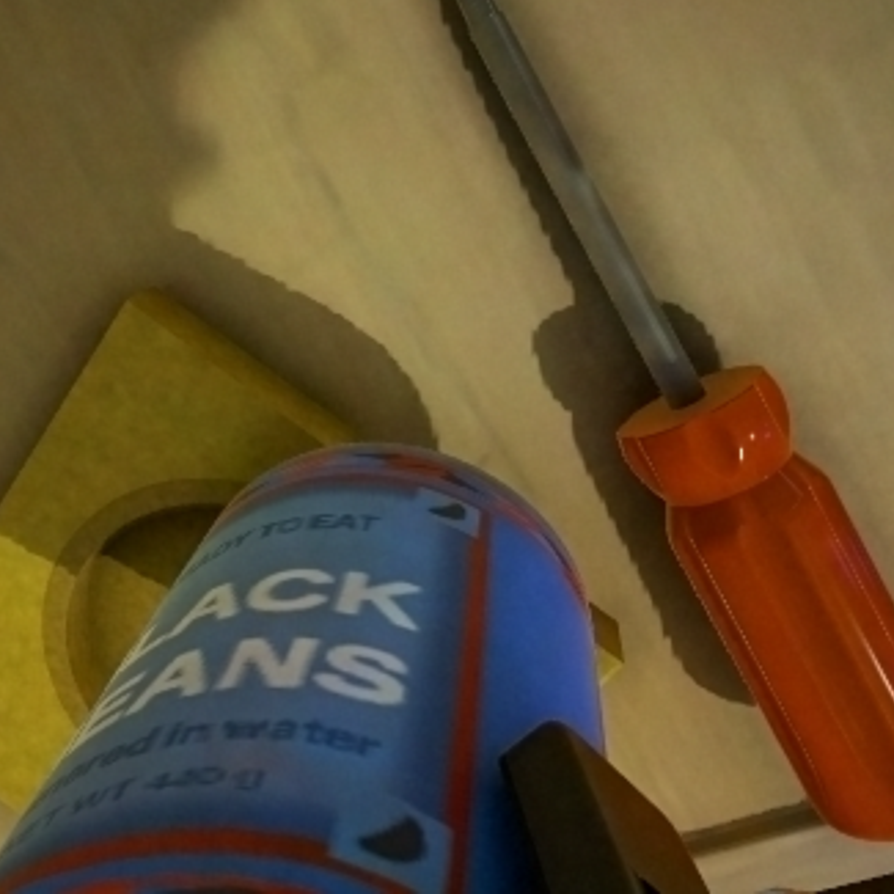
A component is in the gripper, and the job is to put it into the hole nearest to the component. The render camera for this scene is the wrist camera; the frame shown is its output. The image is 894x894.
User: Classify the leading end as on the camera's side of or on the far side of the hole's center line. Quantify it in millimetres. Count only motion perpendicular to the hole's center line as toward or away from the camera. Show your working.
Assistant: Leading end at [384, 626], hole at [224, 661]
Gap along the axis ≈ 20.3 mm
Pushed straight in, it lands at [398, 576]
Its miss has a component of 146.5 px towards the camera
Scale that way ≈ 4.08 px/mm
Offset = 146.5 / 4.08 = 35.9 mm
=> camera's side, 35.9 mm
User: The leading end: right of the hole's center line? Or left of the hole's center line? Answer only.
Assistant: right
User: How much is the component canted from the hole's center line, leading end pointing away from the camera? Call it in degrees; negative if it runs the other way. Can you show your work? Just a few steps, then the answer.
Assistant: Leading end at [384, 626]
50 mm back along its center line: [338, 816]
If it were straight, that would be at [336, 809]
The difference has a component of 6.1 px away from the camera
At about 5.78 px/mm, that's 6.1 / 5.78 = 1.1 mm
Its back end leans asin(1.1 / 50) = 1° that way, so its leading end points towards the camera
=> -1
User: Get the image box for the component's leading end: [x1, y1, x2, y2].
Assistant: [194, 441, 591, 791]
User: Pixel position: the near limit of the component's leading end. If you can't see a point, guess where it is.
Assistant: [459, 457]
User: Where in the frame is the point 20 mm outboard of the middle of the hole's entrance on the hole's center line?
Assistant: [196, 715]
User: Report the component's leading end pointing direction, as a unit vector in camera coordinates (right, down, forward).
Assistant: [0.21, -0.32, 0.92]
